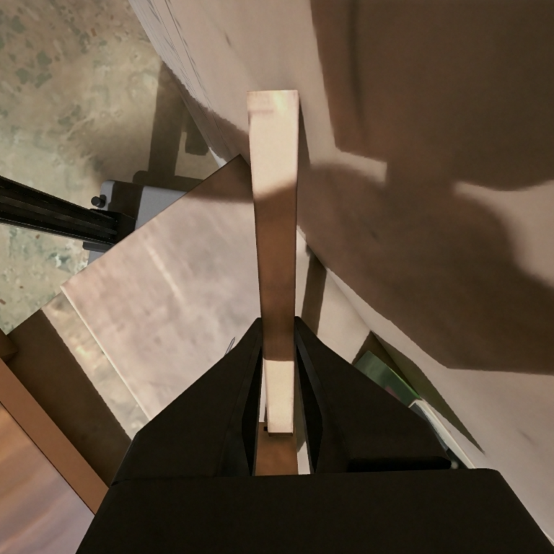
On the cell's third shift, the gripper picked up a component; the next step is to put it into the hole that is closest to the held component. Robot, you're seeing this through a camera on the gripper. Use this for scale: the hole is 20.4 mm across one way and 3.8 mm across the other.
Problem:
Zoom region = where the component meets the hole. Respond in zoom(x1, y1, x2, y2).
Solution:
zoom(200, 330, 350, 480)
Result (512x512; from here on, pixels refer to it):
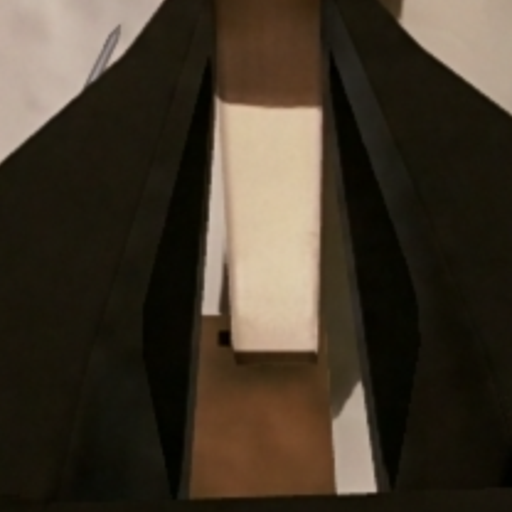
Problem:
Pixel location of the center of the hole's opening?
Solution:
(260, 338)
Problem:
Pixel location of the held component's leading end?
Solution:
(275, 360)
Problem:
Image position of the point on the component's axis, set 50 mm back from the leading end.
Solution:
(272, 207)
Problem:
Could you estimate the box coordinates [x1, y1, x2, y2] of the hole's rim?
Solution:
[216, 330, 303, 346]
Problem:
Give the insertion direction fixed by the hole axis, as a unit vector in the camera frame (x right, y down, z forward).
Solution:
[0.03, 0.97, 0.25]
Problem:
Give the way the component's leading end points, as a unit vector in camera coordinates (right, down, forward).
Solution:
[0.02, 0.91, 0.42]
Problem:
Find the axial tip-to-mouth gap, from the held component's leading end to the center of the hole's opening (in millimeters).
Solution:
3 mm
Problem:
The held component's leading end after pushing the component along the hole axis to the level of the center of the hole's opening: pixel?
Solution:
(276, 372)
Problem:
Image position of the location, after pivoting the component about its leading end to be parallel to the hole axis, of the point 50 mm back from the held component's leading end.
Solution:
(270, 171)
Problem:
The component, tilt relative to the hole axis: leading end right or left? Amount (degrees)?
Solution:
0°
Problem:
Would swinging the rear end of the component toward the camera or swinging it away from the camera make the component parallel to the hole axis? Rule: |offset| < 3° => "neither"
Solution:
Away
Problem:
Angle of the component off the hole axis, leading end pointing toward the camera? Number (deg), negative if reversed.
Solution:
-10
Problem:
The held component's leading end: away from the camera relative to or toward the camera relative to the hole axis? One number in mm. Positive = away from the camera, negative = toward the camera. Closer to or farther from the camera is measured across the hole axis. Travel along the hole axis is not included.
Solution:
-8
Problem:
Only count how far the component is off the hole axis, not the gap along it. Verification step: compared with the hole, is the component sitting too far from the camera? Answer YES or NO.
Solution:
NO
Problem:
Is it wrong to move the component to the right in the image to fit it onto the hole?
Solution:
Yes
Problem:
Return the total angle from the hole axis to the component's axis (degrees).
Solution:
10°
